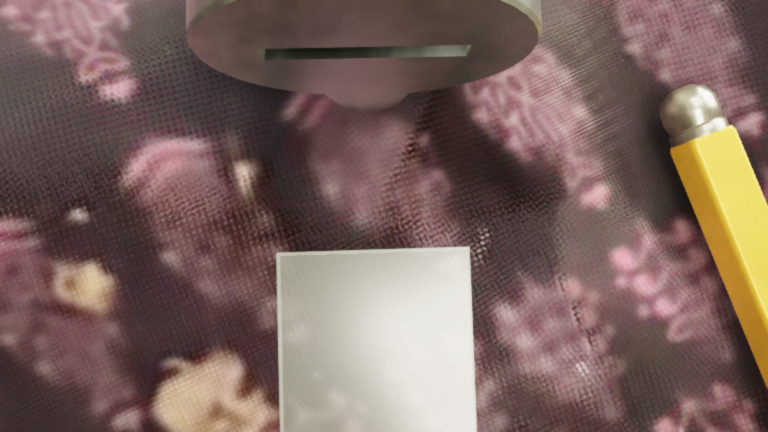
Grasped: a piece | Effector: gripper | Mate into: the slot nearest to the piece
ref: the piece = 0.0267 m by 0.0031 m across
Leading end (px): x=373, y=249
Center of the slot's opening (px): x=365, y=52
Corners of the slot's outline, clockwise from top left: x=258, y=49, x=471, y=44, x=466, y=56, x=264, y=60
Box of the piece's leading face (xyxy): [275, 246, 469, 252]
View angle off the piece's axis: 89°
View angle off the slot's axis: 72°
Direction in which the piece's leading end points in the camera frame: [-0.03, -1.00, 0.06]
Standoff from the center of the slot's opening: 26.9 mm
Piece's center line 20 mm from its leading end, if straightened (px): x=376, y=394
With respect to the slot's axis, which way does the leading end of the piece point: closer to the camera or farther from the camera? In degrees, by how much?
0°
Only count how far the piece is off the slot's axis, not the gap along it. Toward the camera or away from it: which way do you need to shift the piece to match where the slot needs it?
Toward
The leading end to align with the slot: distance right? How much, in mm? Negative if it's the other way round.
-0.5
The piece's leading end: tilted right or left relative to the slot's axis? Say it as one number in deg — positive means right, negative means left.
-1
